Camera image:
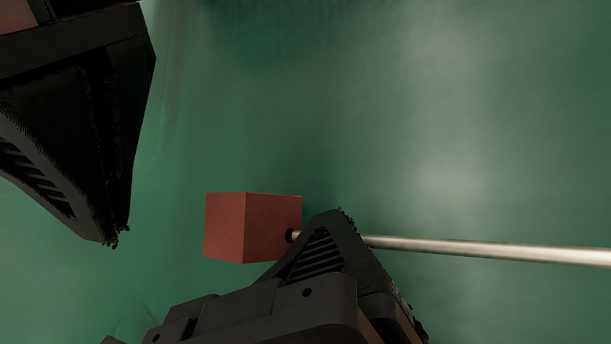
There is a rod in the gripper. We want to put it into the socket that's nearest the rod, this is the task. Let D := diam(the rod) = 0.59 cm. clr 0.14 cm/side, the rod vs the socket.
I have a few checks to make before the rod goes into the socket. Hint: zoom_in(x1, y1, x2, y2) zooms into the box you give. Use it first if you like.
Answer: zoom_in(240, 180, 340, 280)
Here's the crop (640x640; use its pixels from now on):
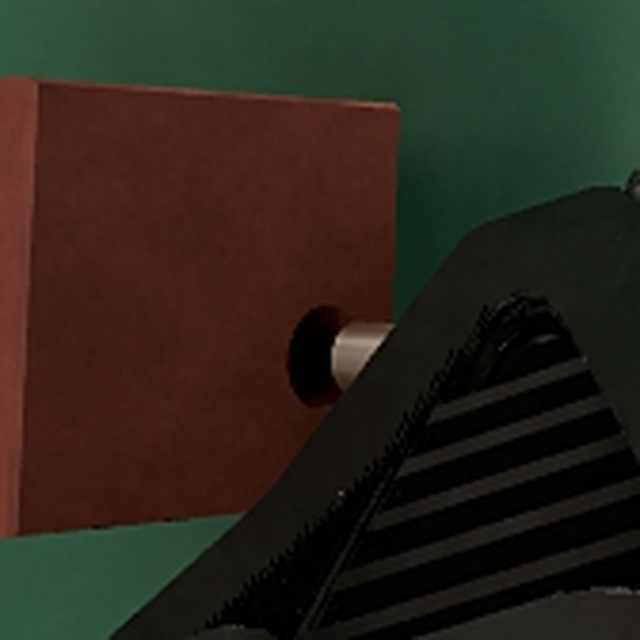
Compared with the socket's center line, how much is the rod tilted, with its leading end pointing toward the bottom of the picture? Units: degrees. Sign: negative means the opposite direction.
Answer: +1
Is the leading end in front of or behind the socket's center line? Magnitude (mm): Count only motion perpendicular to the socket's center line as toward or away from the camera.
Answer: In front, 1.7 mm
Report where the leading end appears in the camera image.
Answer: (351, 358)
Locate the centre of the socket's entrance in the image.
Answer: (326, 357)
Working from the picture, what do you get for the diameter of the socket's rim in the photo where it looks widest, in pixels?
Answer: 107 px
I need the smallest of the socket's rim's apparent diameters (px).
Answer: 76 px
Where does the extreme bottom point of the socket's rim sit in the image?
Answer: (320, 411)
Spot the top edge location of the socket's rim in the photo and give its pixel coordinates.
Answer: (331, 304)
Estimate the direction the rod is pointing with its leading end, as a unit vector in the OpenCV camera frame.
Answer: [-0.73, 0.07, 0.68]
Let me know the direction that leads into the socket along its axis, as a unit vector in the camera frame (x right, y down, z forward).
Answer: [-0.72, 0.06, 0.69]
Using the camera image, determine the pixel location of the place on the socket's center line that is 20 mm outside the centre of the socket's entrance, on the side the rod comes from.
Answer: (501, 374)
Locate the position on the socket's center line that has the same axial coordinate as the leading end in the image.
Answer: (366, 361)
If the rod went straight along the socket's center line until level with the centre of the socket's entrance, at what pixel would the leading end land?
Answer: (311, 354)
